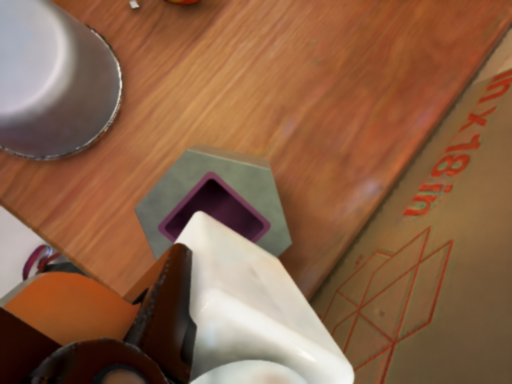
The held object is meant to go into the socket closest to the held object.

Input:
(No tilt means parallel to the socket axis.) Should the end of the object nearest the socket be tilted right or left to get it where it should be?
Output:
right

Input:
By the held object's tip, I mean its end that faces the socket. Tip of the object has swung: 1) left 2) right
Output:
1

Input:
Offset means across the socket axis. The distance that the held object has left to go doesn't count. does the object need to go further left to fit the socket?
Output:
yes

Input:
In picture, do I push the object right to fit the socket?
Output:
No

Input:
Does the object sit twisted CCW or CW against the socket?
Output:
It sits twisted 8° CCW.

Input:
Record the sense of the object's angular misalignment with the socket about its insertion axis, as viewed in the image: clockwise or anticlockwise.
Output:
anticlockwise

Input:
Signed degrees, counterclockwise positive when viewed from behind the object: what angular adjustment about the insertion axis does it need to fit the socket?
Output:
-8

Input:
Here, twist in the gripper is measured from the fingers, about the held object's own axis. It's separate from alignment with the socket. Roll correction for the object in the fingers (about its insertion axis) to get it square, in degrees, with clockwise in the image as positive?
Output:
10°

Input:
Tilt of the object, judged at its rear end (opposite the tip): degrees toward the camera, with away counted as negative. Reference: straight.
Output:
14°

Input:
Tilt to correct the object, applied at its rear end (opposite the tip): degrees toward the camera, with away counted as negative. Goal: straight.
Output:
-14°

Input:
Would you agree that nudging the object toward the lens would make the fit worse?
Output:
Yes

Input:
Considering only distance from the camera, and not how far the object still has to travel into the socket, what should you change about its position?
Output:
Move it farther from the camera

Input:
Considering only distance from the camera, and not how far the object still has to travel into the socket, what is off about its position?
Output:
It is too close to the camera
